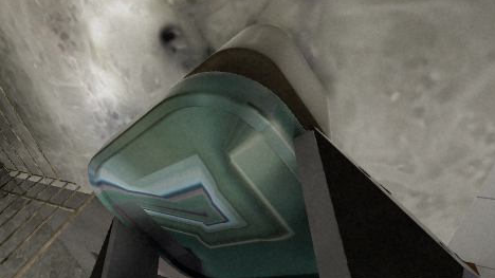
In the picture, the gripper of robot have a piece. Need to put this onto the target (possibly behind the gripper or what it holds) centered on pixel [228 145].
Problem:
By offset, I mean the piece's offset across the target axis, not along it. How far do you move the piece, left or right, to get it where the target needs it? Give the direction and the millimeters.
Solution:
4.8 mm left

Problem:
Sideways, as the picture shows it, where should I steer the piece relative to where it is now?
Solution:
Further left

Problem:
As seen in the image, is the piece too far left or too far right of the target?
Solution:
Too far right

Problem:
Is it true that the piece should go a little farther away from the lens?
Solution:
Yes

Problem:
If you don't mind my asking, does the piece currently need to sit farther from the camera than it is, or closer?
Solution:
farther

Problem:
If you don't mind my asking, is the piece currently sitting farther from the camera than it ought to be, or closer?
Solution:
closer
